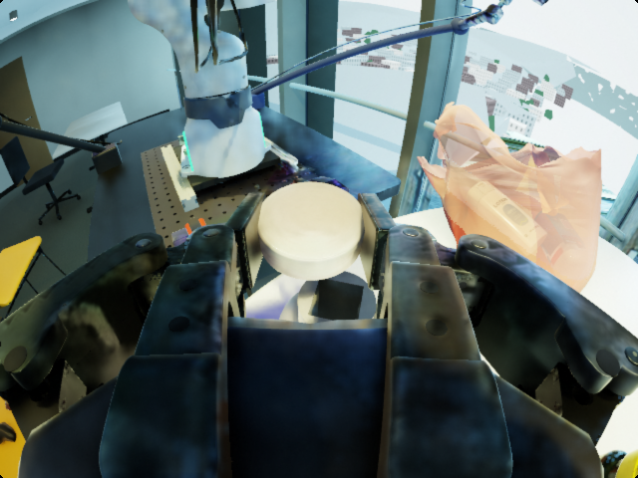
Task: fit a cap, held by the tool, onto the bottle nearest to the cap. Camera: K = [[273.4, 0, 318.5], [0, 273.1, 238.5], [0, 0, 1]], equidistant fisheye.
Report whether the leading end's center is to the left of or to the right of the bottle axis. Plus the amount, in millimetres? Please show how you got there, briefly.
Leading end at (310, 237), bottle at (337, 300)
Gap along the axis ≈ 27.5 mm
Pushed straight on, it lands at (310, 281)
Its miss has a component of 28.3 px to the left
Scale that way ≈ 2.23 px/mm
Offset = 28.3 / 2.23 = 12.7 mm
Answer: 12.7 mm left
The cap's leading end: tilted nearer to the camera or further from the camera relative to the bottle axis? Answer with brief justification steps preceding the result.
Leading end at (310, 237)
10 mm back along its center line: (311, 219)
If it were straight, that would be at (311, 217)
The difference has a component of 2.0 px nearer to the camera
At about 1.73 px/mm, that's 2.0 / 1.73 = 1.2 mm
Its tail end leans asin(1.2 / 10) = 7° that way, so its leading end points further from the camera
Answer: Further
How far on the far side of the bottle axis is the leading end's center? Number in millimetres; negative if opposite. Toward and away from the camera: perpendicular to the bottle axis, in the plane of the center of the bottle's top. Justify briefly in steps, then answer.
Leading end at (310, 237), bottle at (337, 300)
Gap along the axis ≈ 27.5 mm
Pushed straight on, it lands at (310, 281)
Its miss has a component of 17.2 px further from the camera
Scale that way ≈ 1.79 px/mm
Offset = 17.2 / 1.79 = 9.6 mm
Answer: 9.6
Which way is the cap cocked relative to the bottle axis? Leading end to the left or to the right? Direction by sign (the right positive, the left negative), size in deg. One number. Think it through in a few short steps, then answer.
Leading end at (310, 237)
10 mm back along its center line: (311, 219)
If it were straight, that would be at (311, 217)
The difference has a component of 0.2 px to the right
At about 2.75 px/mm, that's 0.2 / 2.75 = 0.1 mm
Its tail end leans asin(0.1 / 10) = 1° that way, so its leading end points to the left
Answer: -1
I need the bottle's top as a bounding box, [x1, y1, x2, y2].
[297, 270, 375, 335]
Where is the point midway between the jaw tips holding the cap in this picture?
(311, 214)
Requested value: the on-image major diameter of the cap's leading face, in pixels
102
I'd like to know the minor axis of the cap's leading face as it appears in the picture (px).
78
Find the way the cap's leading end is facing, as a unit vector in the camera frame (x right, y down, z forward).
[-0.03, 0.64, 0.76]
